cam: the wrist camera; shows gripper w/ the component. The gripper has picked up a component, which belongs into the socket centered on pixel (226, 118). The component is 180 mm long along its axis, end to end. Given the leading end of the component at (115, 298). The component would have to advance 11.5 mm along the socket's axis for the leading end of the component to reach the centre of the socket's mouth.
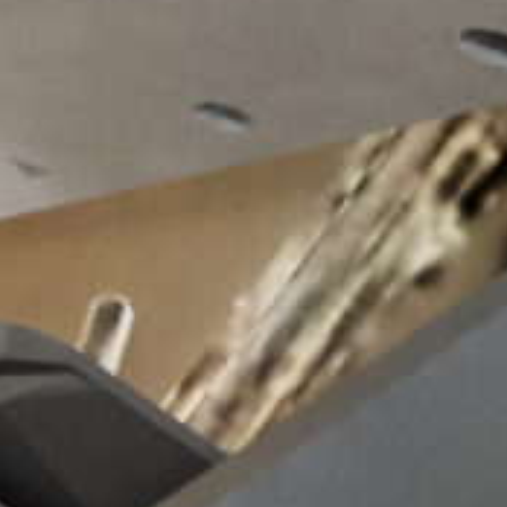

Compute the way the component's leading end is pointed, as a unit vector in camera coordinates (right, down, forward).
[0.29, -0.85, 0.44]
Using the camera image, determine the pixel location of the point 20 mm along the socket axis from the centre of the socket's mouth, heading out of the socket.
(143, 362)
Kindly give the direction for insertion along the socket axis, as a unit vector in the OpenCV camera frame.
[0.32, -0.88, 0.35]
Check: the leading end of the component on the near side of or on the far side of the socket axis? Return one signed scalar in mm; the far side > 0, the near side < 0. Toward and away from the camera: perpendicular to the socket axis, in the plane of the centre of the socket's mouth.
17.1
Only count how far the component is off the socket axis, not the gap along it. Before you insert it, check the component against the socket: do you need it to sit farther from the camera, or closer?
Closer
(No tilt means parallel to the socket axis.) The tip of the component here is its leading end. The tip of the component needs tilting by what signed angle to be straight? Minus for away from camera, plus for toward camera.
+6°
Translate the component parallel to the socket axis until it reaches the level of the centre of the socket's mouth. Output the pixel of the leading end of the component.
(159, 171)
